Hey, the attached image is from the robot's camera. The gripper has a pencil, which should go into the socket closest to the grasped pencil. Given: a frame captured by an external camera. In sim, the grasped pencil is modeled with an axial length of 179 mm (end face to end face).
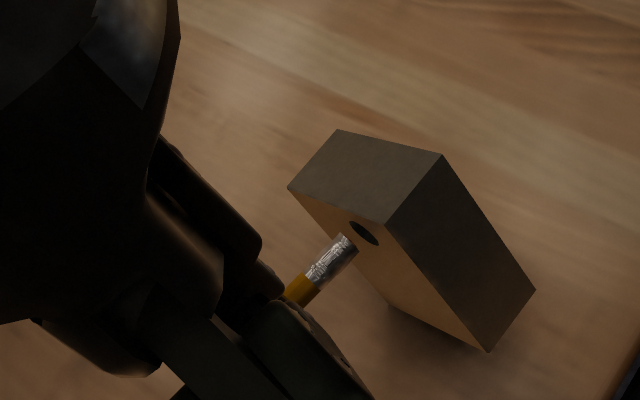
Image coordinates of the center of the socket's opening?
(363, 233)
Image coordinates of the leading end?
(351, 240)
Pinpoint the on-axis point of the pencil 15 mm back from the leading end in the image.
(312, 279)
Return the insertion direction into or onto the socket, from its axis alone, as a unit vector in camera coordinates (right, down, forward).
[0.63, -0.74, 0.24]
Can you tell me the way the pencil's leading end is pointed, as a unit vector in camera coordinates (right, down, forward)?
[0.70, -0.71, 0.03]
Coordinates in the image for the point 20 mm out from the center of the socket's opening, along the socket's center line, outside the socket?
(319, 287)
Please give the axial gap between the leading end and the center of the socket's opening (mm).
4.8
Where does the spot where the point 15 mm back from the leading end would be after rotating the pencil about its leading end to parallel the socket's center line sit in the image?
(316, 282)
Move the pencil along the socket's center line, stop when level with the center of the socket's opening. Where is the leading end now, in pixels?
(361, 227)
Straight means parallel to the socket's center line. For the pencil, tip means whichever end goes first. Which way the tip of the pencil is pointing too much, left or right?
It points too much to the right.
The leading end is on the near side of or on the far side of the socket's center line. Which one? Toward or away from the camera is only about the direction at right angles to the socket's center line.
Near side
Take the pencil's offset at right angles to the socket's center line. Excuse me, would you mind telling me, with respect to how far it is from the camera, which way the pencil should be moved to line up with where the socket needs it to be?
Farther from the camera
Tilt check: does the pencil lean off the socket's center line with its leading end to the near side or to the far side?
Near side
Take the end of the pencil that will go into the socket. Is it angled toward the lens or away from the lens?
Toward the lens
